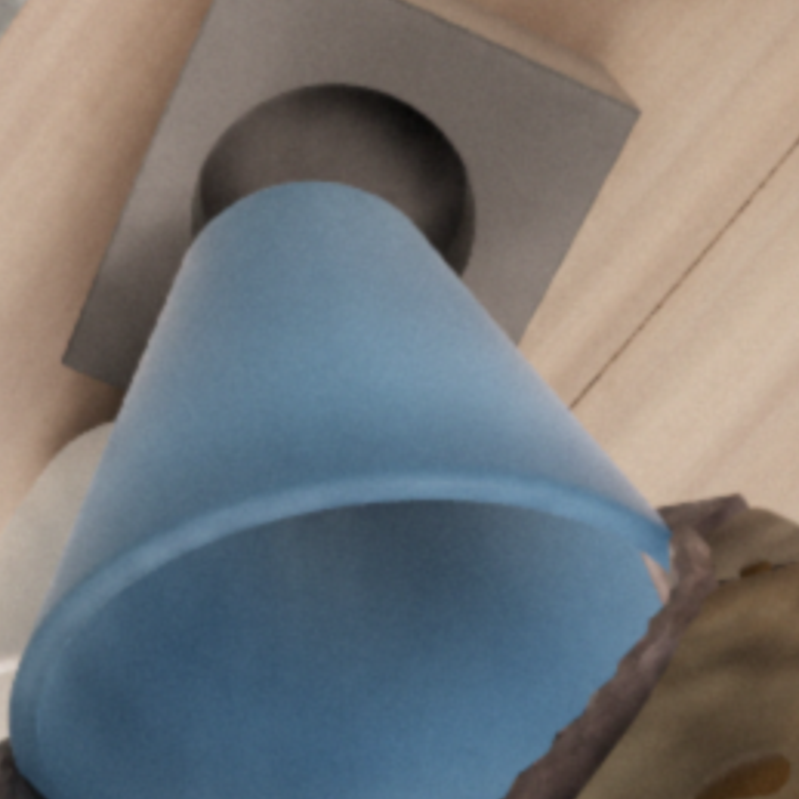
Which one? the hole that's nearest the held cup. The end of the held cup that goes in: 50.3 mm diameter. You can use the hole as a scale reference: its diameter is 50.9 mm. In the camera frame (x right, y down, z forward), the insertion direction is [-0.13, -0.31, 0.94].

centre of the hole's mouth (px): (333, 223)
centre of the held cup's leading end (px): (305, 285)
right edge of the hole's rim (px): (475, 226)
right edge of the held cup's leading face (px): (429, 280)
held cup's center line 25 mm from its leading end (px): (320, 379)
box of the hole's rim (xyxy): [191, 85, 474, 352]
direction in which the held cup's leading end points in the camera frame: [-0.21, -0.51, 0.84]
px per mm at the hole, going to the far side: 5.3
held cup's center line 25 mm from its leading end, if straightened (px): (303, 348)
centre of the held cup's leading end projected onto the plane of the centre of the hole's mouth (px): (307, 245)
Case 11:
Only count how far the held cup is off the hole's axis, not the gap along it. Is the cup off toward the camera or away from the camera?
away from the camera
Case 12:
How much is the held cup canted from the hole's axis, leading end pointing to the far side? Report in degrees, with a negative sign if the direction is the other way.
-13
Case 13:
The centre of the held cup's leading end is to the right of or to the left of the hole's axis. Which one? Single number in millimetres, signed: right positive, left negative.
-4.5
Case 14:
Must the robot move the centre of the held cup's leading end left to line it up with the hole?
no
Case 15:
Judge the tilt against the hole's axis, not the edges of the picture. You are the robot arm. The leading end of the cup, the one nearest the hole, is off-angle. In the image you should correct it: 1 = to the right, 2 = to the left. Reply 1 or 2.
1
